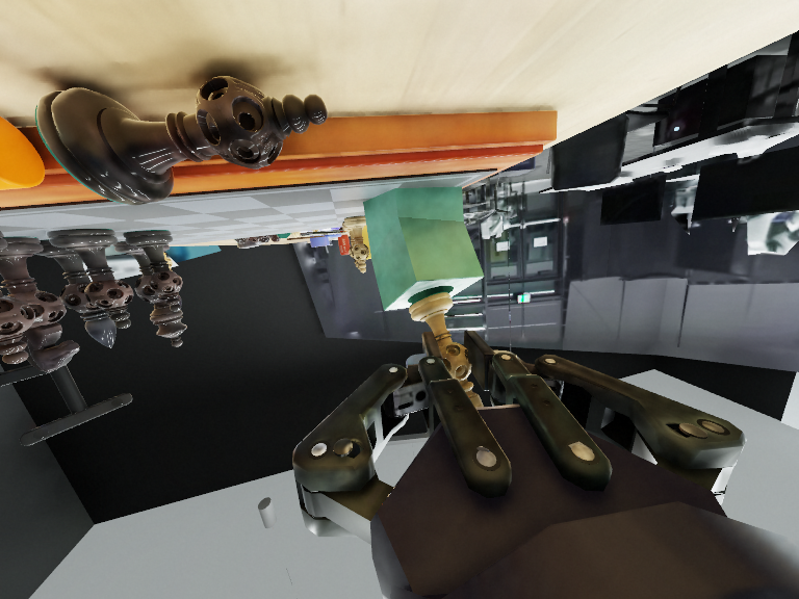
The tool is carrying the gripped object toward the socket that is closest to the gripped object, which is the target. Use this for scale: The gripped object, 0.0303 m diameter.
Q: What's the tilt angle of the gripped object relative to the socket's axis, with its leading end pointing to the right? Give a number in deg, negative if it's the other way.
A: -4
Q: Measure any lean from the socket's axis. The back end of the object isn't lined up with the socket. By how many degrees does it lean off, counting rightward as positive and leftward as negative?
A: +4°
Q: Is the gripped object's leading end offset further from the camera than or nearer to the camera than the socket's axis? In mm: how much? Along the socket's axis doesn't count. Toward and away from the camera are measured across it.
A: Can't tell exactly from this view: somewhere between 10 mm nearer and 3 mm further. A closer look or another angle would help.
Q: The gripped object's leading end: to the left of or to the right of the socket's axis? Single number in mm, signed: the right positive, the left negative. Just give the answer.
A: -2
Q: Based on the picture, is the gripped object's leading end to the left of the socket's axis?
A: Yes
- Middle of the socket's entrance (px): (430, 295)
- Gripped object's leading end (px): (428, 300)
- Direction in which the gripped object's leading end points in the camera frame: [-0.32, -0.91, 0.26]
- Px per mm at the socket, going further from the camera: 0.4
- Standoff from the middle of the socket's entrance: 4 mm
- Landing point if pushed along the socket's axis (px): (426, 294)
